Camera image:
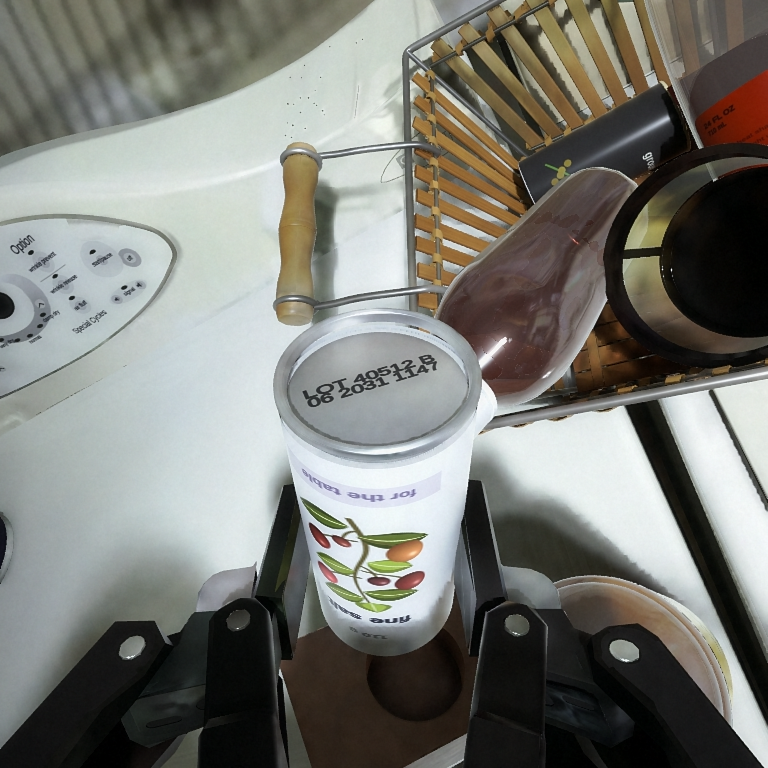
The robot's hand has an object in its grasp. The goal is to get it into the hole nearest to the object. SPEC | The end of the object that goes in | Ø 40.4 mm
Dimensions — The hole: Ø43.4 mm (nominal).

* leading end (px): (386, 587)
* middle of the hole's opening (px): (415, 666)
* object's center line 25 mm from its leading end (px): (384, 544)
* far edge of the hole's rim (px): (416, 618)
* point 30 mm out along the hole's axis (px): (417, 638)
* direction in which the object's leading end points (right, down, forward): [0.02, 0.71, 0.70]
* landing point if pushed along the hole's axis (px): (387, 701)

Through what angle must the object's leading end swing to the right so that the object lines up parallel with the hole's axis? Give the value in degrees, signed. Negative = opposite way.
-0.9

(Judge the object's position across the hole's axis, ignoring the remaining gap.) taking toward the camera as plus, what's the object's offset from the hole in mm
+14.5 mm

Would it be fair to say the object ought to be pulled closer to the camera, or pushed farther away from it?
pushed
